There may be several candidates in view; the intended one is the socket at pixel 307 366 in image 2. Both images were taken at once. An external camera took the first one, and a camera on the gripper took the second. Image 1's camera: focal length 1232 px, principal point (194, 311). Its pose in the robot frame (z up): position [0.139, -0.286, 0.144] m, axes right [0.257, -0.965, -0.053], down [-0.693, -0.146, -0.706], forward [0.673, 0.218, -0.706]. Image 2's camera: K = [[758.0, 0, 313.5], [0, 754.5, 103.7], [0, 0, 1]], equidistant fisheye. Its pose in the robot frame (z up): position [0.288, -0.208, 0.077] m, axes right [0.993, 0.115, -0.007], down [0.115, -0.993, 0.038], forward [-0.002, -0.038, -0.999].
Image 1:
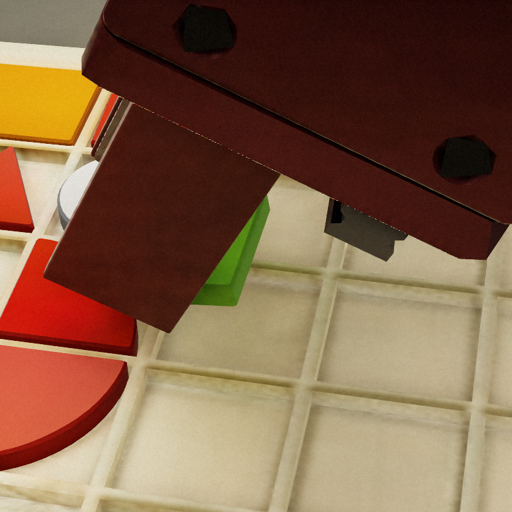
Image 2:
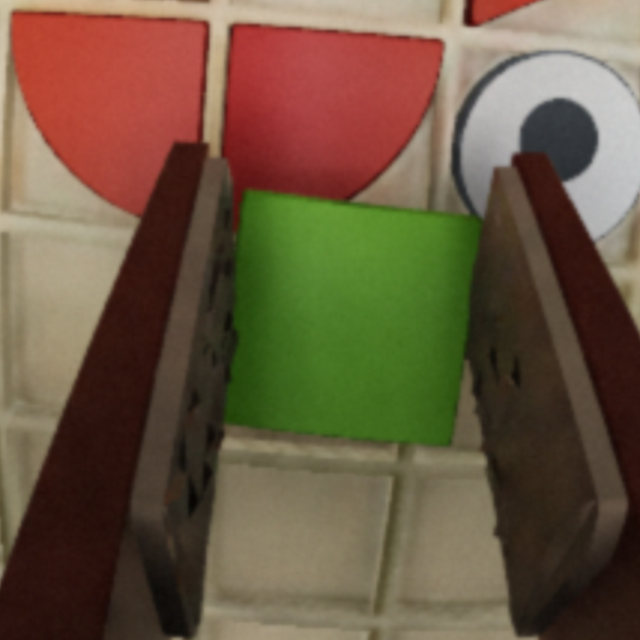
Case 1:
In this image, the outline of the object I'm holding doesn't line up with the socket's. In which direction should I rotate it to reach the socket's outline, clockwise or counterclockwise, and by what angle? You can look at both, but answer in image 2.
Counterclockwise, 2.1°.

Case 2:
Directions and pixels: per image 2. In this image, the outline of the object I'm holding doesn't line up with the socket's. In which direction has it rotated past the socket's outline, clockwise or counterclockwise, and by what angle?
Clockwise, 2.1°.

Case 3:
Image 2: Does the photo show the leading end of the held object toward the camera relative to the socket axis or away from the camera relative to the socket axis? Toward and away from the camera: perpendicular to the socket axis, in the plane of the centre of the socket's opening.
Toward

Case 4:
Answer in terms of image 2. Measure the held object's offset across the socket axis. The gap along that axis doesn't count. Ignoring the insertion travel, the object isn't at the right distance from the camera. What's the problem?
It's too close to the camera.

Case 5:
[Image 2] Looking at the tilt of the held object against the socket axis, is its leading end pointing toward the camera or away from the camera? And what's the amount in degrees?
Away, 8.4 deg

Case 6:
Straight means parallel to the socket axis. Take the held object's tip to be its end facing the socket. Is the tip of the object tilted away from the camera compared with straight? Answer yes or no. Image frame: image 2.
yes

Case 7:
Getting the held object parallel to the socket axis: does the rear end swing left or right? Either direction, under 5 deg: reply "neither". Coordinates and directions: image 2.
neither
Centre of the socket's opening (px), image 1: (239, 316)
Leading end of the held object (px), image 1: (184, 252)
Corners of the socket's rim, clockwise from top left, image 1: (184, 258), (325, 275), (300, 379), (149, 358)
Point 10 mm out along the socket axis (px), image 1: (238, 276)
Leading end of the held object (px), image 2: (347, 317)
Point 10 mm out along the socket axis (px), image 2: (305, 398)
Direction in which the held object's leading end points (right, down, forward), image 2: [-0.01, 0.11, 0.99]
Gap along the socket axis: 10.4 mm
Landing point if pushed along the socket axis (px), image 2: (344, 291)
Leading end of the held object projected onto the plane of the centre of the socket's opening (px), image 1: (187, 294)

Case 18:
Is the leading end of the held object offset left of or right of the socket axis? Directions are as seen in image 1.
Left

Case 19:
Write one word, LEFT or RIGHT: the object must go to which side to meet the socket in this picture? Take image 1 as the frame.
RIGHT
